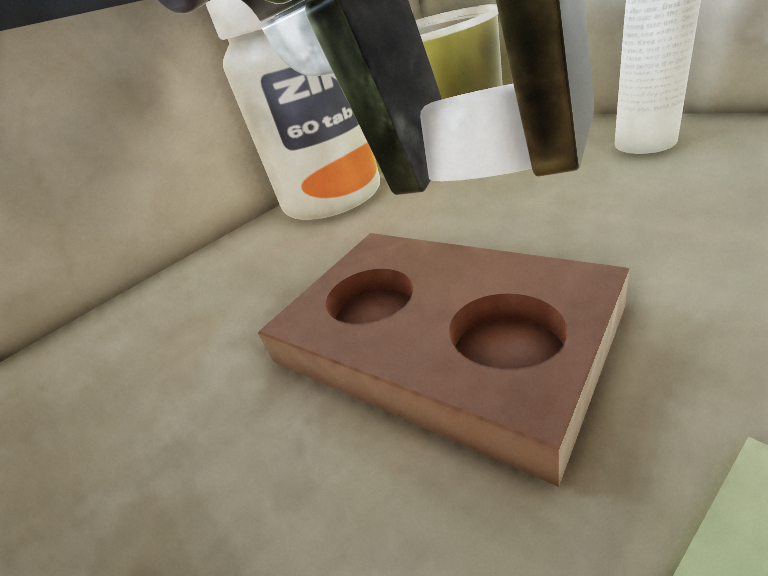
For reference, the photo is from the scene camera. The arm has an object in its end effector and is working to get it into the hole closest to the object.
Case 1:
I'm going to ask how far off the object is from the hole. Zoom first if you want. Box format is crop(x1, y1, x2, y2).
crop(320, 60, 720, 460)
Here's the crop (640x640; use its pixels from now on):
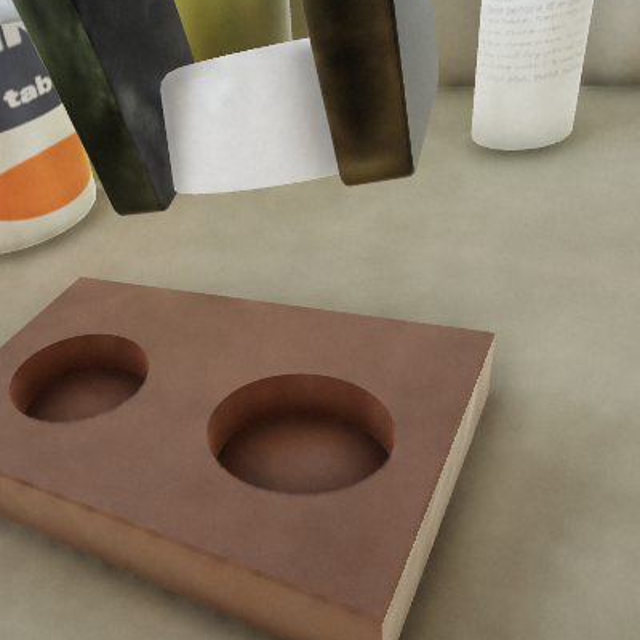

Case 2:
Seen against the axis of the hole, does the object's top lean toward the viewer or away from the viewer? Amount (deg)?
away, 16°

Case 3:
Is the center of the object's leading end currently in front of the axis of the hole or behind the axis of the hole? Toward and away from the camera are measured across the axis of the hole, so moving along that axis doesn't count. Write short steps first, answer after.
Bottom at (272, 173), hole at (296, 428)
Gap along the axis ≈ 35.5 mm
Pushed straight in, it lands at (293, 392)
Its miss has a component of 35.8 px away from the viewer
Scale that way ≈ 4.42 px/mm
Offset = 35.8 / 4.42 = 8.1 mm
Answer: behind

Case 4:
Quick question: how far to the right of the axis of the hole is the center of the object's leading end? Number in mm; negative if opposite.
-0.1
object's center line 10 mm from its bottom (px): (263, 88)
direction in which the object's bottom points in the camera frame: [0.18, 0.92, 0.34]
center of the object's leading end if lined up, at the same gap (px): (275, 200)
